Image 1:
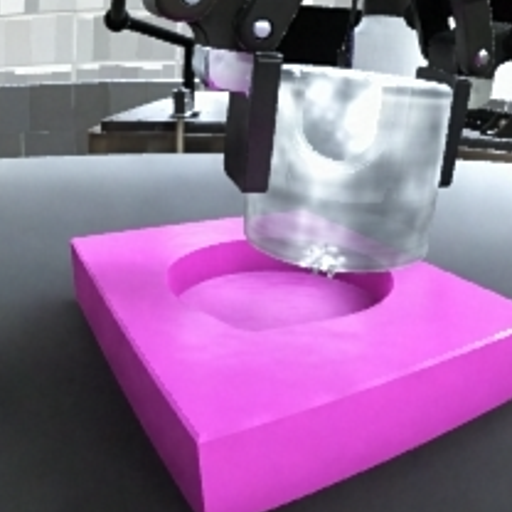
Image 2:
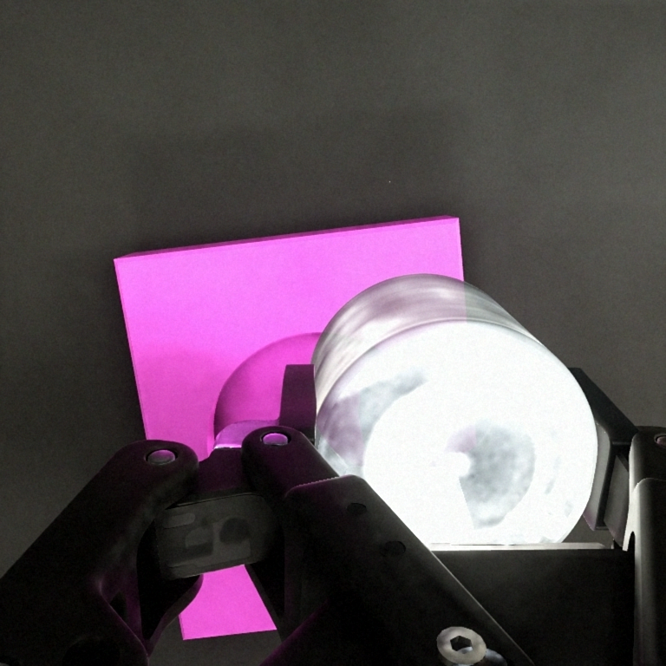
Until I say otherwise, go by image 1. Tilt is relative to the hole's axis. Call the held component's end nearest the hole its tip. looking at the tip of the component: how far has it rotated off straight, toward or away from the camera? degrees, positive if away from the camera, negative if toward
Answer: +3°
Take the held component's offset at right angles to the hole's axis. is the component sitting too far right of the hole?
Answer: yes
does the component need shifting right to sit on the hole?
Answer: no
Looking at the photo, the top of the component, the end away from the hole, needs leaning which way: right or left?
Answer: left
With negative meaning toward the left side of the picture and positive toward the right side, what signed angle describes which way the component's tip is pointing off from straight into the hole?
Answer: -3°
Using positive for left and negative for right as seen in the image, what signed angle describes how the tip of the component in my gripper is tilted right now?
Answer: 3°
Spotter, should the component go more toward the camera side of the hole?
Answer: Yes
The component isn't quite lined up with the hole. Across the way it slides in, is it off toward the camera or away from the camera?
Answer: away
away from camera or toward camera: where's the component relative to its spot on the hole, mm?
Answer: away from camera, 28.0 mm
